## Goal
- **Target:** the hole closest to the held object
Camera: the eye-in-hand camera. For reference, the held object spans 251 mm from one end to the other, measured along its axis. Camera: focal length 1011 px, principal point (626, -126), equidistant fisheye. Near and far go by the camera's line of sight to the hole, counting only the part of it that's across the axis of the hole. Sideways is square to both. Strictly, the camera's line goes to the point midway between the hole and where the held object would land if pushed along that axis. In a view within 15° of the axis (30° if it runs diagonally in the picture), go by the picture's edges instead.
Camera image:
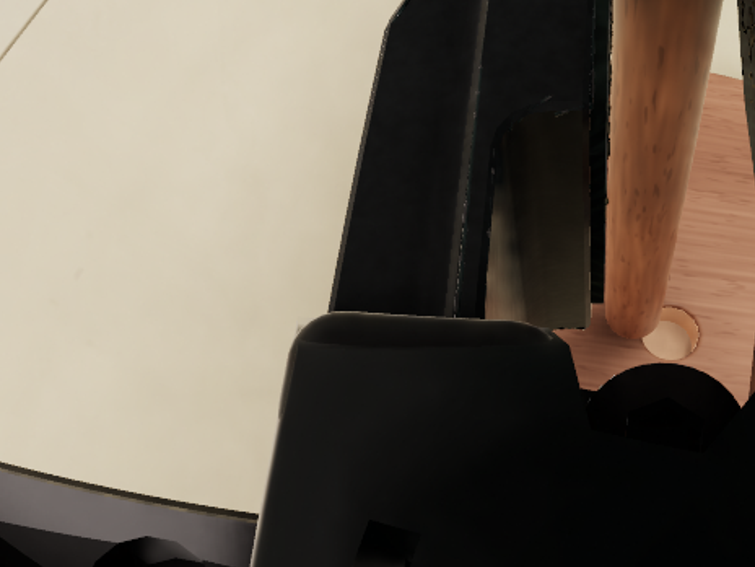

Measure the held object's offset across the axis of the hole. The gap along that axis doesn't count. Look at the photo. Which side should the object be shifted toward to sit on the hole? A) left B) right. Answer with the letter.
B

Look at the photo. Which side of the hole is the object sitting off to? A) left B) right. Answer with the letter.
A

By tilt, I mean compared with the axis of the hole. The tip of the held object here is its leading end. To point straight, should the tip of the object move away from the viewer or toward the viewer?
toward

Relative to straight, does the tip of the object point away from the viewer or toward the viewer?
away

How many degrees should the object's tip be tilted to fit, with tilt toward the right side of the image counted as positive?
-3°
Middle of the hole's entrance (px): (670, 332)
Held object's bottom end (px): (633, 313)
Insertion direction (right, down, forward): [-0.11, 0.70, 0.70]
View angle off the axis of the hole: 21°
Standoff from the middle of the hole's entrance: 3.2 mm
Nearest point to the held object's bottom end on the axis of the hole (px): (672, 327)
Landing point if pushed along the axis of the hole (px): (631, 318)
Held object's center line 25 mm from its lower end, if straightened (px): (647, 270)
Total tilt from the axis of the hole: 7°
